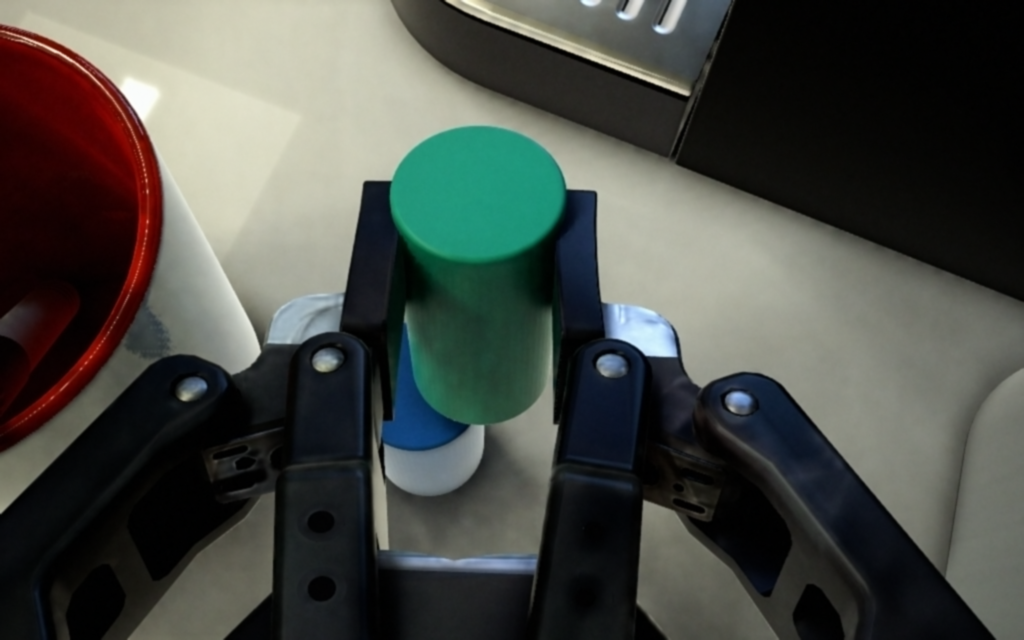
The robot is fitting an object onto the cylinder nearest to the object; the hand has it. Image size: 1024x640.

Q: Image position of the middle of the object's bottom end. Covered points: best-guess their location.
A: (481, 365)

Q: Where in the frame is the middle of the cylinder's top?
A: (417, 383)

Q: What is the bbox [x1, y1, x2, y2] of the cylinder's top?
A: [349, 319, 484, 450]

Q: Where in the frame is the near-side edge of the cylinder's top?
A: (424, 450)

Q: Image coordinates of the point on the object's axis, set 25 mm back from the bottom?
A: (480, 301)

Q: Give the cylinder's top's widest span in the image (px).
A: 136 px

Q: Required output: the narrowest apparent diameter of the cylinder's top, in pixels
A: 128 px

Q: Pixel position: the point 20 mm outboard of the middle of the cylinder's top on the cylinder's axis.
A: (410, 356)

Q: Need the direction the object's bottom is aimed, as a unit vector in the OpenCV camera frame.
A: [-0.01, 0.53, 0.85]

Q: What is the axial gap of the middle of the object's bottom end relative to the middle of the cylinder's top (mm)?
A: 5.9 mm

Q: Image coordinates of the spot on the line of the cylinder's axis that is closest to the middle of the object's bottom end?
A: (415, 376)

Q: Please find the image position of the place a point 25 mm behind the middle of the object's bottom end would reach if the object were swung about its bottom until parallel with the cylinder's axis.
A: (481, 327)

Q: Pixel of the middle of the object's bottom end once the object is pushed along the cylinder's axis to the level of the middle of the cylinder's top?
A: (481, 372)

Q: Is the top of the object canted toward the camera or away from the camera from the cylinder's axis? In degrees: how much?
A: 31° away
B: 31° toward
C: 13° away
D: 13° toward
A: C

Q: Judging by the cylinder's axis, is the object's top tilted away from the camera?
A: Yes

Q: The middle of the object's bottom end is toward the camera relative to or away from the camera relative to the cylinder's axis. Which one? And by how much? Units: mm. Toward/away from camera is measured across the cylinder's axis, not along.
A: Away, 0.6 mm

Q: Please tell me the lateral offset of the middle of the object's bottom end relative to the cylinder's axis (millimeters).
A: 14.3 mm
